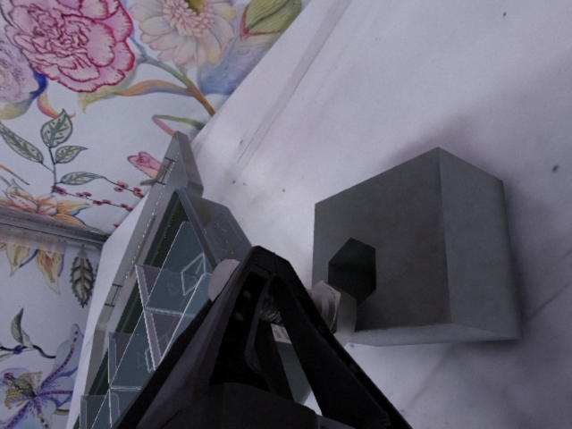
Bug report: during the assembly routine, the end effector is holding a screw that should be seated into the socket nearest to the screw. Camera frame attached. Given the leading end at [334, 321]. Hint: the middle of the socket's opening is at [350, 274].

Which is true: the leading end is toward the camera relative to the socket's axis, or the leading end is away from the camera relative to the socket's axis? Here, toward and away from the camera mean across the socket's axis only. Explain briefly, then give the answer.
Leading end at [334, 321], socket at [350, 274]
Gap along the axis ≈ 6.1 mm
Pushed straight in, it lands at [346, 323]
Its miss has a component of 5.8 px toward the camera
Scale that way ≈ 1.75 px/mm
Offset = 5.8 / 1.75 = 3.3 mm
Final answer: toward
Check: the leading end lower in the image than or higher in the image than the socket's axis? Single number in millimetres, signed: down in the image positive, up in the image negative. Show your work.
Leading end at [334, 321], socket at [350, 274]
Gap along the axis ≈ 6.1 mm
Pushed straight in, it lands at [346, 323]
Its miss has a component of 49.1 px down in the image
Scale that way ≈ 2.63 px/mm
Offset = 49.1 / 2.63 = 18.7 mm
Final answer: 18.7
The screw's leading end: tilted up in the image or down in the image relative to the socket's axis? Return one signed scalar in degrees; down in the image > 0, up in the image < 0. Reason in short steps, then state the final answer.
Leading end at [334, 321]
50 mm back along its center line: [219, 280]
If it were straight, that would be at [213, 300]
The difference has a component of 20.9 px up in the image
At about 3.24 px/mm, that's 20.9 / 3.24 = 6.5 mm
Its back end leans asin(6.5 / 50) = 7° that way, so its leading end points down in the image
Final answer: 7
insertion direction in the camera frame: [0.82, 0.26, 0.52]
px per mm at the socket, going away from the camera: 1.7
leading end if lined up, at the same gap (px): [338, 271]
